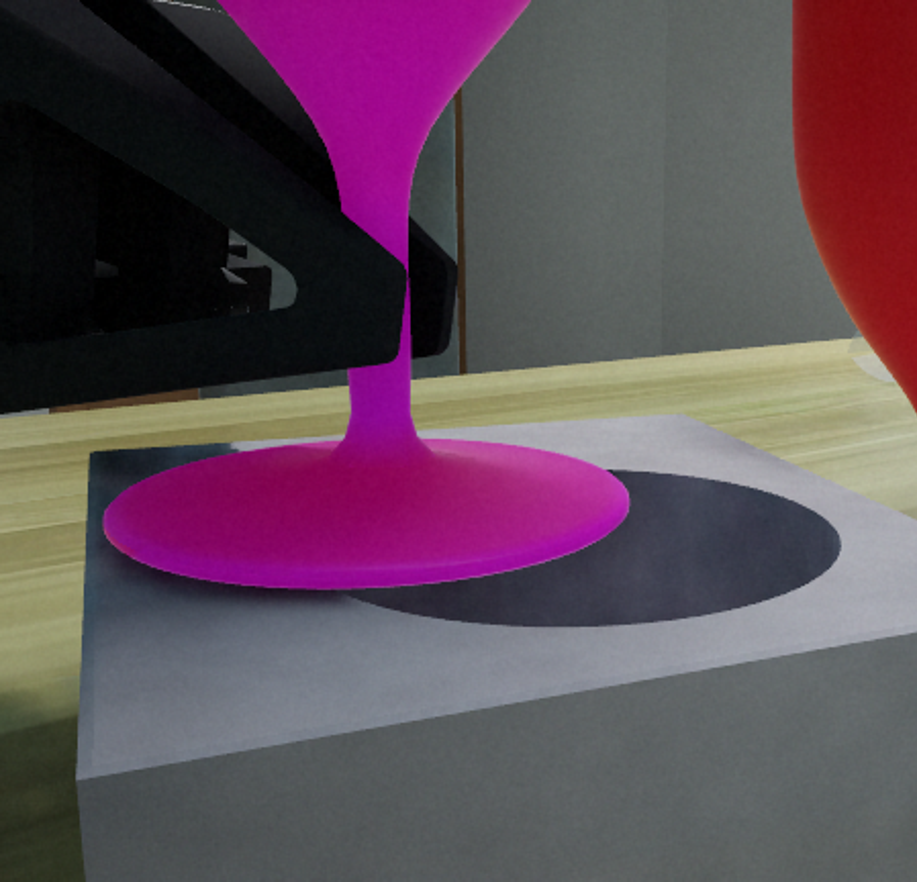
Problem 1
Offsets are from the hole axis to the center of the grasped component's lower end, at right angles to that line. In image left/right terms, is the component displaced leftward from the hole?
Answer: Yes

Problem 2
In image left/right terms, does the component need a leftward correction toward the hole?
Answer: No

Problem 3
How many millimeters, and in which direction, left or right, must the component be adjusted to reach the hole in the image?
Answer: 29.3 mm, right

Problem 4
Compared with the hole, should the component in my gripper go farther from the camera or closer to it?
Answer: It should go closer to the camera.

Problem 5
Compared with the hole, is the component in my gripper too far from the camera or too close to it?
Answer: It's too far from the camera.
